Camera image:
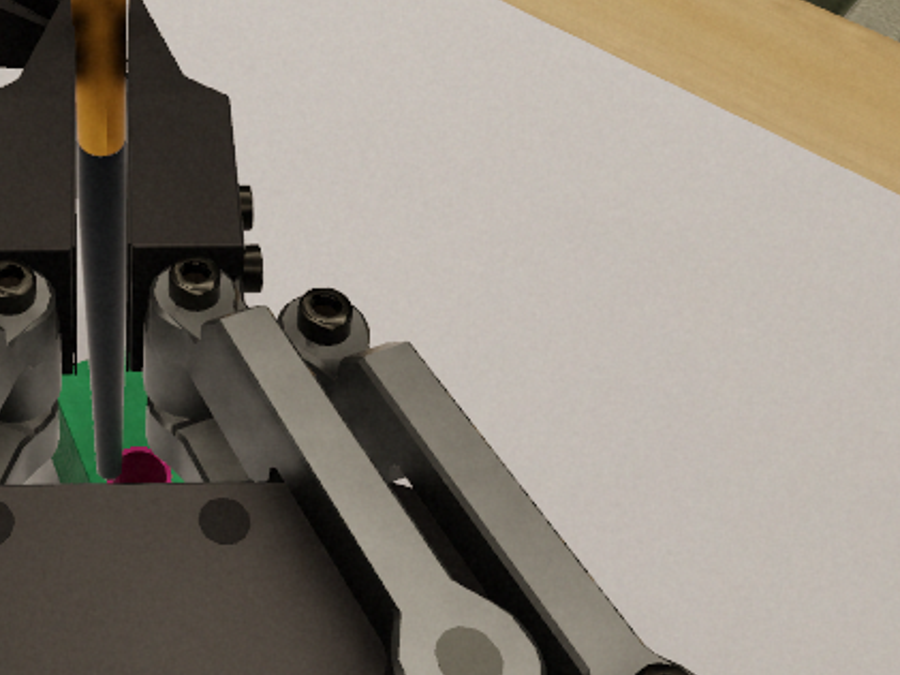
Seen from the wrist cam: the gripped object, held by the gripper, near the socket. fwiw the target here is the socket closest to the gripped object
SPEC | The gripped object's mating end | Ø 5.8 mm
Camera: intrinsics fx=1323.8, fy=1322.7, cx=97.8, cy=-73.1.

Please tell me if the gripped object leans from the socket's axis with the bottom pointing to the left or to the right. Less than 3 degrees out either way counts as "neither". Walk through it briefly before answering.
Bottom at (109, 469)
50 mm back along its center line: (106, 340)
If it were straight, that would be at (110, 319)
The difference has a component of 3.0 px to the left
At about 5.47 px/mm, that's 3.0 / 5.47 = 0.5 mm
Its top leans asin(0.5 / 50) = 1° that way, so its bottom points to the right
=> neither

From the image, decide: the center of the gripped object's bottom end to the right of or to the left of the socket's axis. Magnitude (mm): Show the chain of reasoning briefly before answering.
Bottom at (109, 469), socket at (139, 476)
Gap along the axis ≈ 5.9 mm
Pushed straight in, it lands at (109, 485)
Its miss has a component of 29.8 px to the left
Scale that way ≈ 4.77 px/mm
Offset = 29.8 / 4.77 = 6.2 mm
=> left, 6.2 mm

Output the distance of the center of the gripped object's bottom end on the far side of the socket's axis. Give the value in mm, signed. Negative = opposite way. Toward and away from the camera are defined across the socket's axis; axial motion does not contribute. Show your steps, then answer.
Bottom at (109, 469), socket at (139, 476)
Gap along the axis ≈ 5.9 mm
Pushed straight in, it lands at (109, 485)
Its miss has a component of 9.6 px nearer to the camera
Scale that way ≈ 4.45 px/mm
Offset = 9.6 / 4.45 = 2.2 mm
=> -2.2

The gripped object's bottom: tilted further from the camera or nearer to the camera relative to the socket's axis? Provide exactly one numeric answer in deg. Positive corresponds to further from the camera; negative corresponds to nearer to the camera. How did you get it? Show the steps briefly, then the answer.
Bottom at (109, 469)
50 mm back along its center line: (106, 340)
If it were straight, that would be at (110, 319)
The difference has a component of 20.4 px nearer to the camera
At about 4.61 px/mm, that's 20.4 / 4.61 = 4.4 mm
Its top leans asin(4.4 / 50) = 5° that way, so its bottom points further from the camera
=> 5

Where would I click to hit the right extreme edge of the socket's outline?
(166, 477)

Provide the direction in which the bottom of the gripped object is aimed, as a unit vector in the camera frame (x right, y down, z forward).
[0.02, 0.74, 0.67]

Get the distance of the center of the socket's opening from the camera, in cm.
30.2 cm
